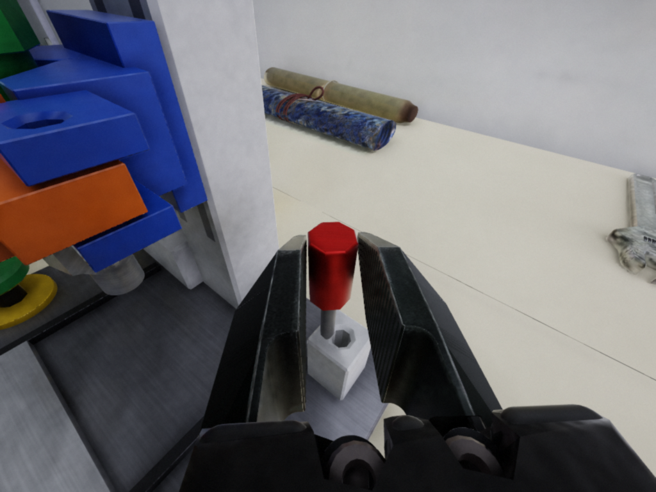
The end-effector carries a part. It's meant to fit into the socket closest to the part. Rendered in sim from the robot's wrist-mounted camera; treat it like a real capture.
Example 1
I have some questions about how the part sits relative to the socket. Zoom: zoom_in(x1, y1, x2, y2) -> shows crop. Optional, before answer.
zoom_in(280, 280, 380, 380)
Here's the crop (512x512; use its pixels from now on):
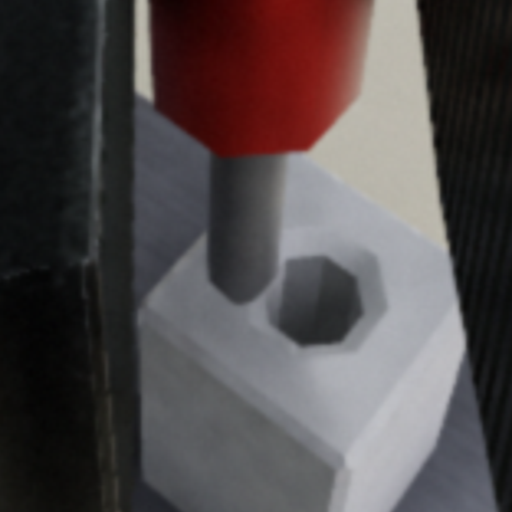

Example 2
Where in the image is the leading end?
(240, 293)

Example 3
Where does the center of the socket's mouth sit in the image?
(314, 288)

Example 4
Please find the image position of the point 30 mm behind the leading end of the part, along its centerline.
(251, 98)

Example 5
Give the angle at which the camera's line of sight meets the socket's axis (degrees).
30 deg

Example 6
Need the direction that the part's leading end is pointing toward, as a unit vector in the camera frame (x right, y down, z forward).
[-0.03, 0.72, 0.69]

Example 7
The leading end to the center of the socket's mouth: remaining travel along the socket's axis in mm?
3 mm

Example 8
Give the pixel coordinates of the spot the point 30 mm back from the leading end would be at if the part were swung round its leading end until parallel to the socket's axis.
(255, 91)

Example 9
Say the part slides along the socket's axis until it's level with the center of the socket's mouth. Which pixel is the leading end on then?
(238, 309)

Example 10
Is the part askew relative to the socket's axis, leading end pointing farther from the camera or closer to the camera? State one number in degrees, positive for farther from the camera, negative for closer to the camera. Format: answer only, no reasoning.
1

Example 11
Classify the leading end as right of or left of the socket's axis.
left

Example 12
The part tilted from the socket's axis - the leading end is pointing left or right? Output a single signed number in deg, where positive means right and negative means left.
0

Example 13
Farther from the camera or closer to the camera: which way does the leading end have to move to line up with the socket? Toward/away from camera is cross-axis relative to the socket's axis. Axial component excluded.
farther

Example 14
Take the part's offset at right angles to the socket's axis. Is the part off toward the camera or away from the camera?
toward the camera
